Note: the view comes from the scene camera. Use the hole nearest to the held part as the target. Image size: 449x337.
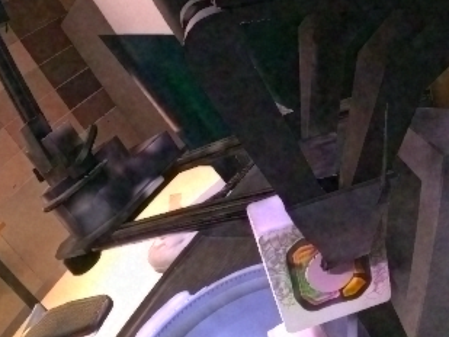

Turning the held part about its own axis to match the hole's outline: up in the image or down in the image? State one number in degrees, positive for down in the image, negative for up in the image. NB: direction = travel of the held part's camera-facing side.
0
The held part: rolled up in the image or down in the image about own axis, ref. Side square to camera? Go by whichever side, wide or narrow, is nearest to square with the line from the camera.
Down
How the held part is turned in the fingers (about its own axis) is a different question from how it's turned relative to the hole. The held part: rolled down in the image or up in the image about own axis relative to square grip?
Up
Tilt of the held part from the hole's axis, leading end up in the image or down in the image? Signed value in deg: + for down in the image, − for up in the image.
-13
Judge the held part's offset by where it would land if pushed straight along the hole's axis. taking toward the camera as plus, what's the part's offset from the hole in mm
-10.5 mm
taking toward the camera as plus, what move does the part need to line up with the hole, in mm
+10.5 mm
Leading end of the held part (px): (373, 236)
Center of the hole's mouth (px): (400, 226)
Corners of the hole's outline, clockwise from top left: (392, 150), (422, 181), (406, 302), (383, 259)
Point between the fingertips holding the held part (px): (319, 241)
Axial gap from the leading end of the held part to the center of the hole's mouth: 6.1 mm
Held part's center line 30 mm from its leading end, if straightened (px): (283, 244)
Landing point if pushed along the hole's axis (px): (390, 234)
